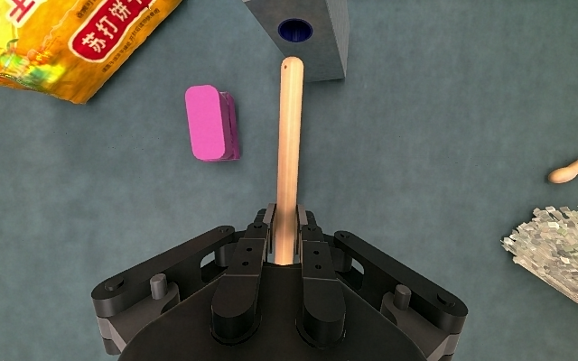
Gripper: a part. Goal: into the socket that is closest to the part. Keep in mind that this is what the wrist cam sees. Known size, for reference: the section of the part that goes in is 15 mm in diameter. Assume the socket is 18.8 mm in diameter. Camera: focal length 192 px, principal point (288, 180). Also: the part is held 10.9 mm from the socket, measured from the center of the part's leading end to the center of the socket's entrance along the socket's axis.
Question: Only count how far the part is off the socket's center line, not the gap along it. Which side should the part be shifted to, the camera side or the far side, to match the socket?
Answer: The camera side, 9 mm.
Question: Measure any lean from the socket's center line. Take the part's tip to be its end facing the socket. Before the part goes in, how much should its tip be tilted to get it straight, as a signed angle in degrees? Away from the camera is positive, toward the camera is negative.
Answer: +7°
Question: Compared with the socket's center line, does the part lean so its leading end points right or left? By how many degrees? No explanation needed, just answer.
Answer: 0°
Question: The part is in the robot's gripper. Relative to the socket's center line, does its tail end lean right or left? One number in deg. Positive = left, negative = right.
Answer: 0
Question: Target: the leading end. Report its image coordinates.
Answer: (292, 58)
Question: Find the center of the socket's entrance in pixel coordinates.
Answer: (295, 31)
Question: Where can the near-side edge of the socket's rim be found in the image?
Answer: (295, 20)
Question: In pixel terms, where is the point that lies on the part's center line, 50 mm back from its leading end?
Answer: (289, 135)
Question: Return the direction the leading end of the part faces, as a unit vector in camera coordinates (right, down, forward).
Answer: [0.05, -0.97, -0.23]
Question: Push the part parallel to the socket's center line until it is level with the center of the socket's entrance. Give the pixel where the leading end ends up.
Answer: (293, 40)
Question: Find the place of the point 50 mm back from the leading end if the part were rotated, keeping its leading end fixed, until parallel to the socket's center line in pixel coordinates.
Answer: (289, 134)
